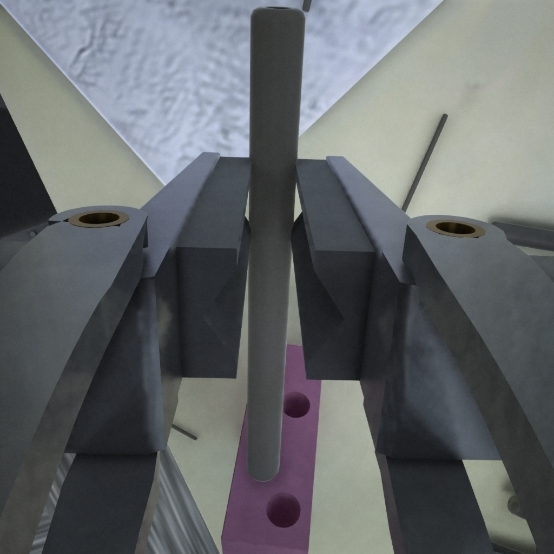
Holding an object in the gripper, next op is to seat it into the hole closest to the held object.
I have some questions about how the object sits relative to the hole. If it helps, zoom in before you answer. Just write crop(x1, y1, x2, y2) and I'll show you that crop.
crop(150, 354, 350, 554)
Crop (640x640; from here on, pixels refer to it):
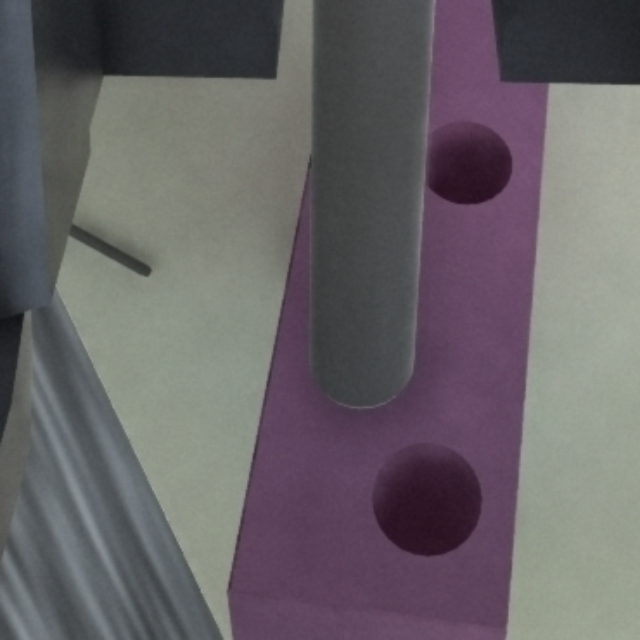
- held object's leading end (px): (361, 371)
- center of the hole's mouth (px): (427, 498)
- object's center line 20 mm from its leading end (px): (365, 237)
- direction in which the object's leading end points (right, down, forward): [-0.04, 0.86, 0.52]
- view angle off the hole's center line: 20°
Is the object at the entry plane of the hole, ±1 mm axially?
no
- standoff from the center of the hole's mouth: 23.1 mm
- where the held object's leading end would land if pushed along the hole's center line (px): (357, 457)
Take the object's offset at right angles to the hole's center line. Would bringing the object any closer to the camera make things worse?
No
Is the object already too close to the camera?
No
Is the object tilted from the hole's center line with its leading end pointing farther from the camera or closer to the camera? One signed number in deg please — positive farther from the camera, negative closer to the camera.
-14
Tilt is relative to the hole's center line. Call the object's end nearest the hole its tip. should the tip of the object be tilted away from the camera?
yes
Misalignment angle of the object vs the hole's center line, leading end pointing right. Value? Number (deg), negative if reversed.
+1
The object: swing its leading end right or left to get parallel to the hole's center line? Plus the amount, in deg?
1° left
